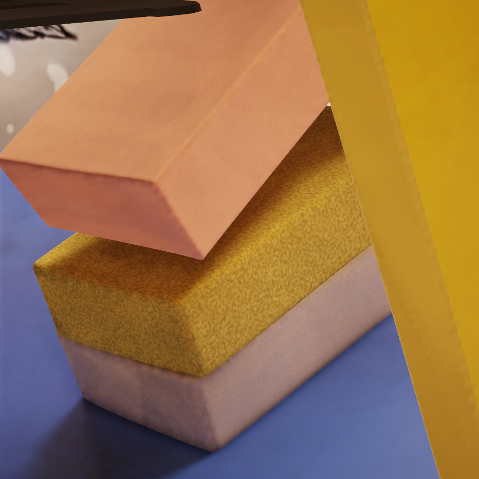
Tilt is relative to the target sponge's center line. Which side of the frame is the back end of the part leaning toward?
Left

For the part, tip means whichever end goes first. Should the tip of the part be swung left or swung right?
It should be swung left.

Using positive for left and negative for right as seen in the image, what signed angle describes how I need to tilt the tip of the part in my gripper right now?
12°

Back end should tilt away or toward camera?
away

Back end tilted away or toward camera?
toward

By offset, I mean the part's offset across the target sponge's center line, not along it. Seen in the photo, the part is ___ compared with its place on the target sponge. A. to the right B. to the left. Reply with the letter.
A

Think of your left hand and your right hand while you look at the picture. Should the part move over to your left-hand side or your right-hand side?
It should move over to the left-hand side.

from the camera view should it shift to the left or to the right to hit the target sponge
to the left

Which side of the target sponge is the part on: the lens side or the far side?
the lens side
